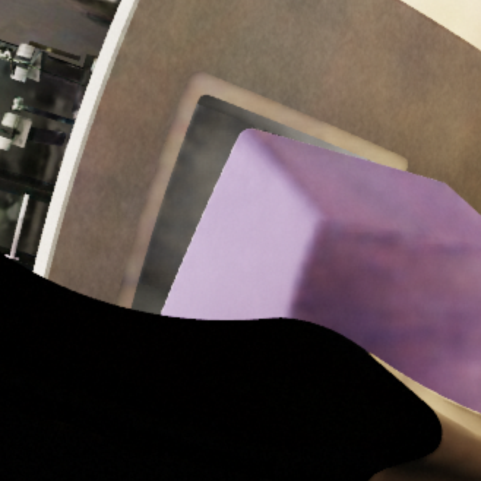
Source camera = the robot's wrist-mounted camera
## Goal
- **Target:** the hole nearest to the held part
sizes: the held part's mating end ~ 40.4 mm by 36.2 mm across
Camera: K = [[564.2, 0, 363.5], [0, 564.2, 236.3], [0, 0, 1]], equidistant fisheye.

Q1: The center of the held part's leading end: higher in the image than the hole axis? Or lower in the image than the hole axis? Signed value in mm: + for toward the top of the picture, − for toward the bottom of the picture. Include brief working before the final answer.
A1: Leading end at [292, 275], hole at [262, 252]
Gap along the axis ≈ 15.0 mm
Pushed straight in, it lands at [256, 247]
Its miss has a component of 6.6 px toward the top of the picture
Scale that way ≈ 5.81 px/mm
Offset = 6.6 / 5.81 = 1.1 mm
Answer: 1.1
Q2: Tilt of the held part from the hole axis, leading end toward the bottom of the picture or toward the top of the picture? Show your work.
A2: Leading end at [292, 275]
10 mm back along its center line: [326, 324]
If it were straight, that would be at [323, 300]
The difference has a component of 28.2 px toward the bottom of the picture
At about 7.12 px/mm, that's 28.2 / 7.12 = 4.0 mm
Its rear end leans asin(4.0 / 10) = 24° that way, so its leading end points toward the top of the picture
Answer: up
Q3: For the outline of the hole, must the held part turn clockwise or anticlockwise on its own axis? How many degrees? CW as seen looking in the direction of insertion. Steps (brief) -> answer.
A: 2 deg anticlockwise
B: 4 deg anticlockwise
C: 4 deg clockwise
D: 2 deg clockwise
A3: Across its leading end, its midline runs from [239, 371] to [360, 154]
Matched to the hole, that would run from [232, 371] to [367, 156]
So it's rolled about 4° anticlockwise
Answer: C
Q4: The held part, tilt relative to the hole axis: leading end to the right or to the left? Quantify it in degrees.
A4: 4 deg left
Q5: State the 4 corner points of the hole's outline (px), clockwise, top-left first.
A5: [200, 92], [394, 168], [316, 379], [120, 346]
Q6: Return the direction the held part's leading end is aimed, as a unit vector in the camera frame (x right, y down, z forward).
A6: [-0.52, -0.60, 0.61]
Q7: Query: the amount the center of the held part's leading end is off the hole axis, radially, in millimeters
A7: 1.5
